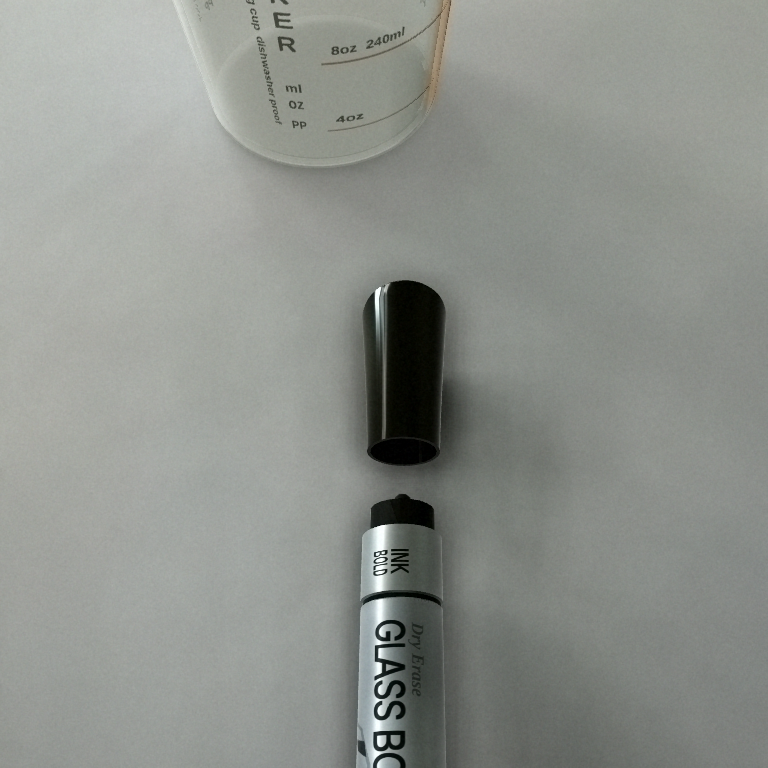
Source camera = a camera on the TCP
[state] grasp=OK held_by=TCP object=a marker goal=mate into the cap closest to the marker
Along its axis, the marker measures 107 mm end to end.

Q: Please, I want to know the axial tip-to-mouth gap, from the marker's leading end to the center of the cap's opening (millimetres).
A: 11.6 mm
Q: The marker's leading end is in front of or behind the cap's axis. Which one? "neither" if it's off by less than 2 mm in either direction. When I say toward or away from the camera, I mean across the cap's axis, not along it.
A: In front
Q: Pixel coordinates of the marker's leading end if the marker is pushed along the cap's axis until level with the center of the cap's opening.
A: (402, 443)
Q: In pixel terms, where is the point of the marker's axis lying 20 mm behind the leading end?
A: (402, 587)
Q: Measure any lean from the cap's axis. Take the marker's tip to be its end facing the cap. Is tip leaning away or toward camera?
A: away
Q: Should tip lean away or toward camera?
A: toward
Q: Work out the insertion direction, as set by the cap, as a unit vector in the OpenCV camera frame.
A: [0.01, -0.89, 0.46]
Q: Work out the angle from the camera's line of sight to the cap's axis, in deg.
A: 67°
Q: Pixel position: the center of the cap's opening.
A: (403, 451)
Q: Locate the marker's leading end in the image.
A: (402, 494)
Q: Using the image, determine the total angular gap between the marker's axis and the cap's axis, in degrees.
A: 3°
